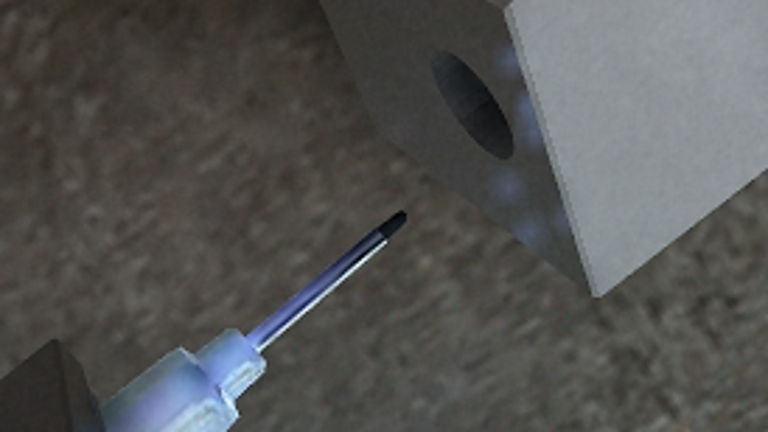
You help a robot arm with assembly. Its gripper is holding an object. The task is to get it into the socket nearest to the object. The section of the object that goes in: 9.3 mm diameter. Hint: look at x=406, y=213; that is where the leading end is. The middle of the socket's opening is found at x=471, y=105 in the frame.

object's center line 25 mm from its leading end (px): x=201, y=387
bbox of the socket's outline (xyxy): [430, 49, 514, 159]
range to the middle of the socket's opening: 11.8 cm
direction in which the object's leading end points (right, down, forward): [0.76, -0.65, 0.09]
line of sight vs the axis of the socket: 71°
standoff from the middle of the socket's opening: 11.2 mm
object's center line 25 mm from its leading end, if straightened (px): x=189, y=373
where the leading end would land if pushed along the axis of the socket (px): x=499, y=145
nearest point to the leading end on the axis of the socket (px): x=378, y=173
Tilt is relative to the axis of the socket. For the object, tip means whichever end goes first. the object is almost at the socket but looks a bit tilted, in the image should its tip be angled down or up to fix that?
its tip should be angled down.
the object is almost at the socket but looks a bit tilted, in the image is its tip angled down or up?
its tip is angled up.
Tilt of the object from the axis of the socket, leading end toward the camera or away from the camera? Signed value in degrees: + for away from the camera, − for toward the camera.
-3
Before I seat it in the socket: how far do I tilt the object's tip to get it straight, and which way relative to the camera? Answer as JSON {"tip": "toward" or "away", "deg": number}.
{"tip": "away", "deg": 3}
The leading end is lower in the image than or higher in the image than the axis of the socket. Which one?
lower
